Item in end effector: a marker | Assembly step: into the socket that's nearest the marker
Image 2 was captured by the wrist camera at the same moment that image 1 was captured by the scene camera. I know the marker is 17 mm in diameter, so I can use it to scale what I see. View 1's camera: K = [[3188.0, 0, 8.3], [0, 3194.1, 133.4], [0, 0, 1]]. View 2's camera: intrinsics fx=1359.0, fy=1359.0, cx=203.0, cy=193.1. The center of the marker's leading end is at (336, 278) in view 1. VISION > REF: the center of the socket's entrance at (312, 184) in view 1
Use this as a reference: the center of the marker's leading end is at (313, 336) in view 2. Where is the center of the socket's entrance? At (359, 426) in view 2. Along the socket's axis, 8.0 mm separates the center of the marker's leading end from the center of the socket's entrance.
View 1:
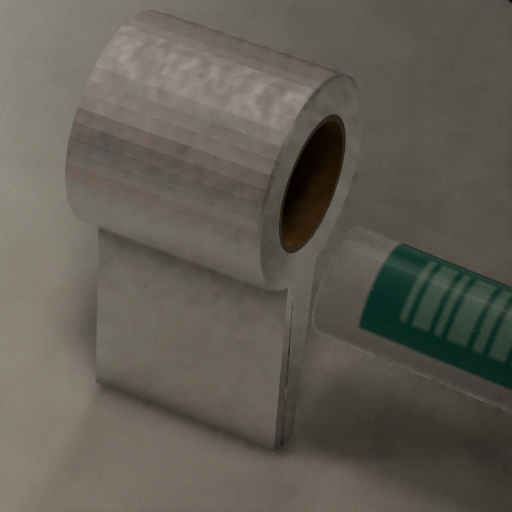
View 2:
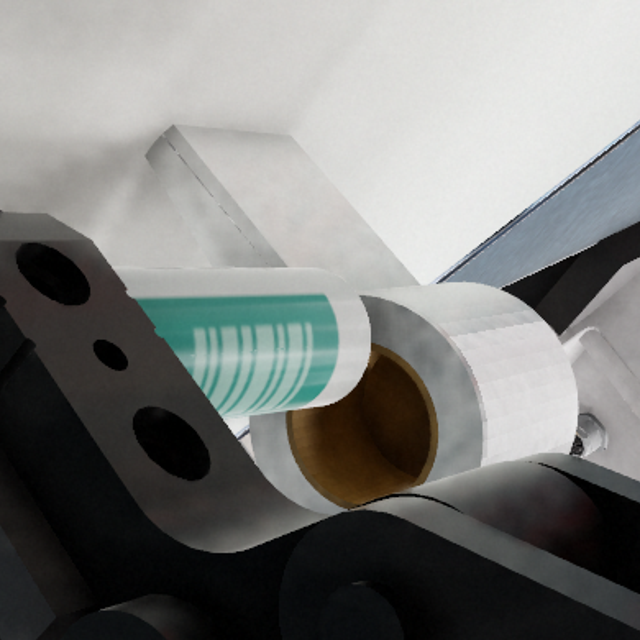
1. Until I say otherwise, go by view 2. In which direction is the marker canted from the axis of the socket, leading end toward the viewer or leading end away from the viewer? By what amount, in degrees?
Toward, 3 deg
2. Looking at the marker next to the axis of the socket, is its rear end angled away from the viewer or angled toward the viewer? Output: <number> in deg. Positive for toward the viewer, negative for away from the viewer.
-3
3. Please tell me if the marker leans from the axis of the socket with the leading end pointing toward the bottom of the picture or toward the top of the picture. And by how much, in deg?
Down, 3 deg
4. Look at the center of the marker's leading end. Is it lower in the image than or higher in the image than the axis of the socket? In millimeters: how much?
Higher, 12.0 mm
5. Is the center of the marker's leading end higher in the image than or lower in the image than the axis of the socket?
Higher
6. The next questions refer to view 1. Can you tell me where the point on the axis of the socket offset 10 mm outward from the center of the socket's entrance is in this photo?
(373, 205)
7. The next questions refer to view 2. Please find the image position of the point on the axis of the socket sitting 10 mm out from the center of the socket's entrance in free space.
(320, 436)
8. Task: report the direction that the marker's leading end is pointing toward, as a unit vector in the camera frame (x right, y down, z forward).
[0.62, 0.05, 0.79]
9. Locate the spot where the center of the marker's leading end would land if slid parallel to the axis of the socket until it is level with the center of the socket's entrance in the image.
(344, 332)
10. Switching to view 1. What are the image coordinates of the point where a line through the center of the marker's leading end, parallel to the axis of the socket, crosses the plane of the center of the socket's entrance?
(288, 260)
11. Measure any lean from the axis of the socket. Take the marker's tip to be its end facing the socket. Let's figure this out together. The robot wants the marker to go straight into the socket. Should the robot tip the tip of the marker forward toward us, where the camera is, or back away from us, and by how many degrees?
Back away from us, 3 degrees.
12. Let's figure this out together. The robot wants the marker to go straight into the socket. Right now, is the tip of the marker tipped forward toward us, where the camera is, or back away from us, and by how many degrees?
Forward toward us, 3 degrees.
